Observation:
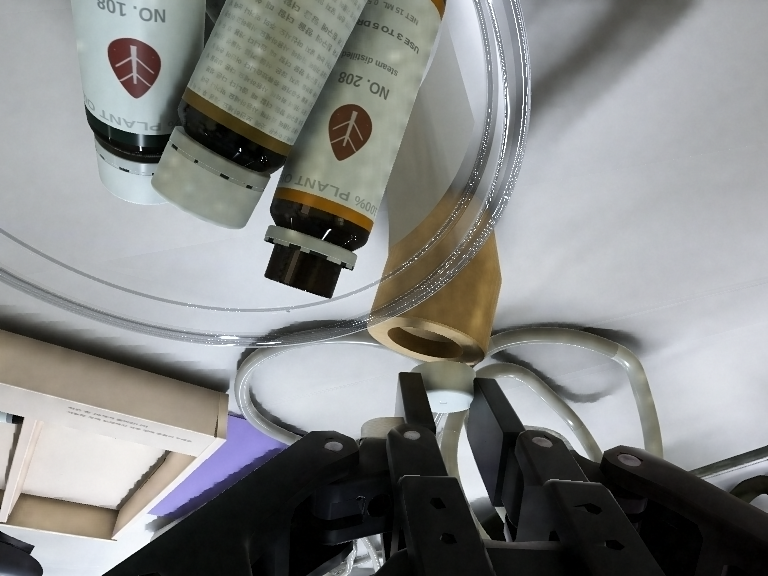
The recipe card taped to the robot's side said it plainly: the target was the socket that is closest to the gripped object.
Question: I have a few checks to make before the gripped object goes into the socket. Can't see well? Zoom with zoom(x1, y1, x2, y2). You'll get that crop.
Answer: zoom(350, 280, 550, 480)
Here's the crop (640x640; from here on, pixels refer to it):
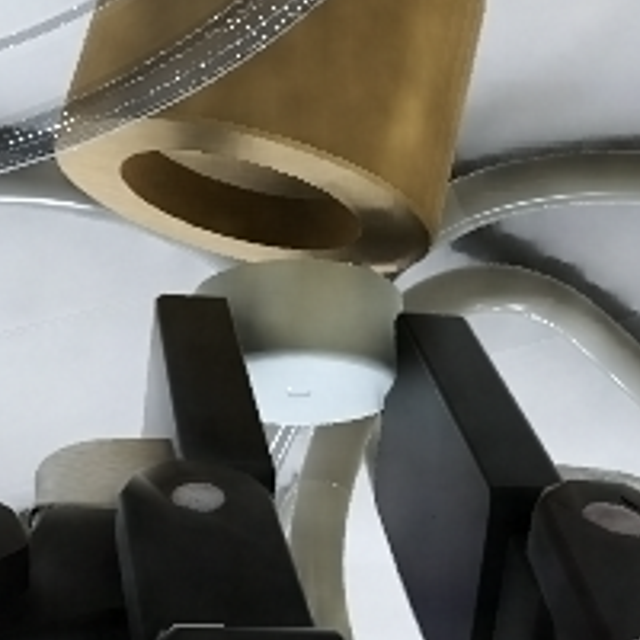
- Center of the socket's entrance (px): [239, 202]
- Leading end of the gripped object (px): [296, 300]
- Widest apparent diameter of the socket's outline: 249 px
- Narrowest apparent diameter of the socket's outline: 78 px
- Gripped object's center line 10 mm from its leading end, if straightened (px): [273, 392]
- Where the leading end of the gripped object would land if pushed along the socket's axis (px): [312, 233]
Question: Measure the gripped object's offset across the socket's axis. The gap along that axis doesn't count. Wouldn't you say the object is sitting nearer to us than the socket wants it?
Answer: No
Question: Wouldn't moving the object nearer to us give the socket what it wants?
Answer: Yes
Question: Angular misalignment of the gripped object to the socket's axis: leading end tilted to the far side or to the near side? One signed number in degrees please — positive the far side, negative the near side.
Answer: 8
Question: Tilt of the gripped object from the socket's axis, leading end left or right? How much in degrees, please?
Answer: Left, 14°
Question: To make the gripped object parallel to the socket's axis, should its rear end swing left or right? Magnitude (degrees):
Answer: Left, 14°
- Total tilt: 16°
